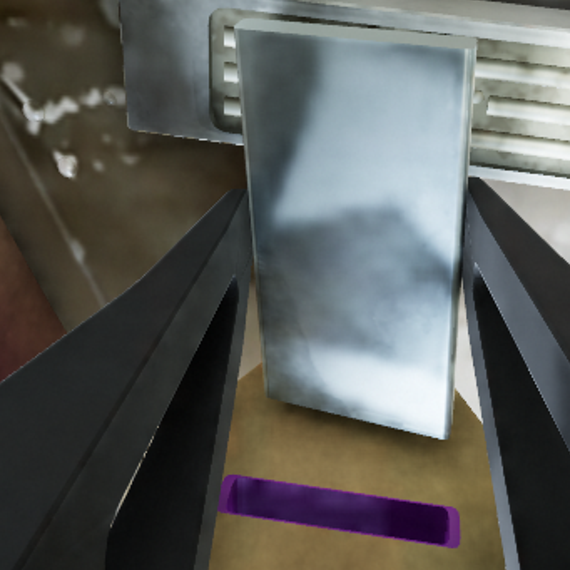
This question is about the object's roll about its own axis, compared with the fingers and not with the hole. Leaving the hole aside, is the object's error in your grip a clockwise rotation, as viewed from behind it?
Yes

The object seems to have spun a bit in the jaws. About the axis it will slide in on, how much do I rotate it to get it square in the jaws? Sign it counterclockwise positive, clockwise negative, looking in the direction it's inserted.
15°

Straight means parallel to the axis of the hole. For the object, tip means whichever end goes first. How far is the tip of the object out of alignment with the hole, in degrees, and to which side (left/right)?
3 degrees, right

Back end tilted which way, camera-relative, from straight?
Toward the camera.

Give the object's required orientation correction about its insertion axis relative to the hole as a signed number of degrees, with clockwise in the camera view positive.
-8°

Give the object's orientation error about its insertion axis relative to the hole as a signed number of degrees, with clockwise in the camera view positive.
8°

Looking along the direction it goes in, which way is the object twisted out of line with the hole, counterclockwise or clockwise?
It's twisted 8° clockwise out of line.

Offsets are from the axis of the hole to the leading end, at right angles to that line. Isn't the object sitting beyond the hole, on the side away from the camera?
Yes

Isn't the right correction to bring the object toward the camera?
Yes

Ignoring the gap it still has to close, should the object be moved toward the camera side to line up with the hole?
Yes

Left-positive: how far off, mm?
-2.3 mm
